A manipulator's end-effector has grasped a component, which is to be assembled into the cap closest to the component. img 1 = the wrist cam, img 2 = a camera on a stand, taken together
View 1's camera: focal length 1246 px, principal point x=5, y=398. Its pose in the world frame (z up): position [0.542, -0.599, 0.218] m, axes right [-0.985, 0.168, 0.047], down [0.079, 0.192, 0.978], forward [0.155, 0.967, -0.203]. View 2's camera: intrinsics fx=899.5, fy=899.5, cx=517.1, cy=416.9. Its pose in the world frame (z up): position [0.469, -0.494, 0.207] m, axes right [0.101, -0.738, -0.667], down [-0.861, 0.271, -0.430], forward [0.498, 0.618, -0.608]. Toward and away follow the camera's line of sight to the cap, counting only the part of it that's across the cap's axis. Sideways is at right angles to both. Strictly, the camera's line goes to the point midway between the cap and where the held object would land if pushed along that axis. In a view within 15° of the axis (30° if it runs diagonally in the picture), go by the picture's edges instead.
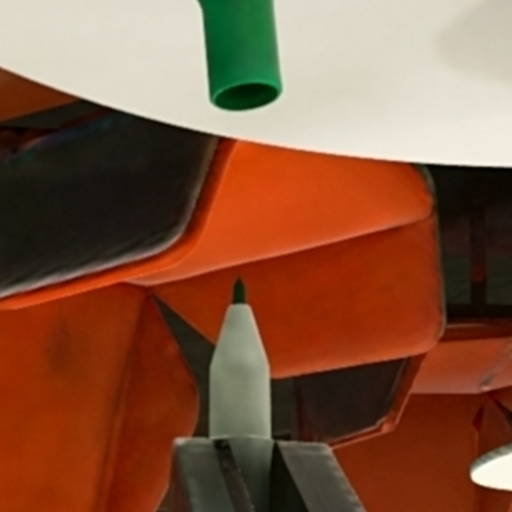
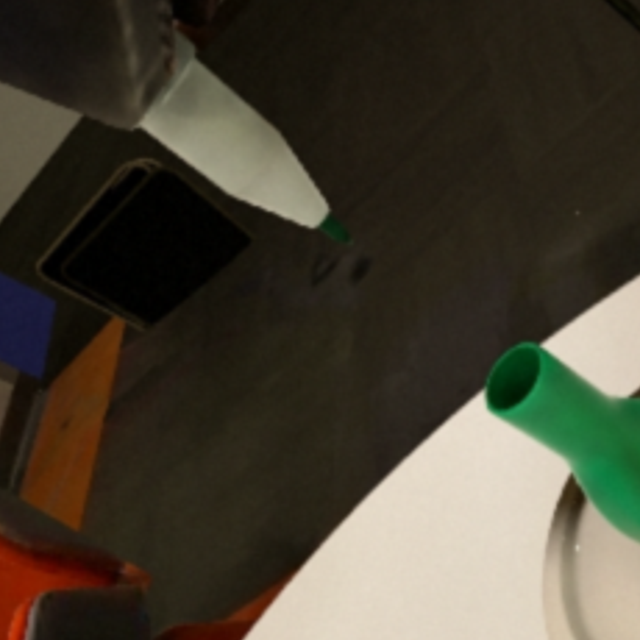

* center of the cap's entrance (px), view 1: x=246, y=97
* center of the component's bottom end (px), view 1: x=238, y=273
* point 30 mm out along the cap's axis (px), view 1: x=263, y=290
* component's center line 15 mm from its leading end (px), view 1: x=239, y=374
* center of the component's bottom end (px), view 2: x=354, y=245
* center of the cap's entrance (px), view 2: x=513, y=378
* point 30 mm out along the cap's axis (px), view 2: x=329, y=252
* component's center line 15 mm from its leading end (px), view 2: x=245, y=156
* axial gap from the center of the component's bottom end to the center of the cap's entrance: 27.0 mm
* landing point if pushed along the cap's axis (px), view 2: x=514, y=357
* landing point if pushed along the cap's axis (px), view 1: x=223, y=100

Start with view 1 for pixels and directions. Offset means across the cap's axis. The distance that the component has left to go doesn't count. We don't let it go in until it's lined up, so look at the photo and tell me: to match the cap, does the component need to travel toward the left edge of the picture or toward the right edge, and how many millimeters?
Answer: Toward the right edge, 3.3 mm

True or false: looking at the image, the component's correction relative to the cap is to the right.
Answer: True

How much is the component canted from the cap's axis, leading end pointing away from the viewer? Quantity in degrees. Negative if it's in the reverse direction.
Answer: 1

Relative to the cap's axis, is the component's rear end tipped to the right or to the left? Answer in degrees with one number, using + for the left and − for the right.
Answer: 4

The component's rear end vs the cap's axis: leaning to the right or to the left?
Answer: left

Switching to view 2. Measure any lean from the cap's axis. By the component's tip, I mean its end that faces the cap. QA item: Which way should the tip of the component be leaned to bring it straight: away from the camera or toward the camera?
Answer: The tip should be leaned 2° away from the camera.

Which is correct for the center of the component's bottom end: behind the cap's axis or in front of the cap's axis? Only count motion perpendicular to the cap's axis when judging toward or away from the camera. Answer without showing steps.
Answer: behind

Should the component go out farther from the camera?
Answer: No
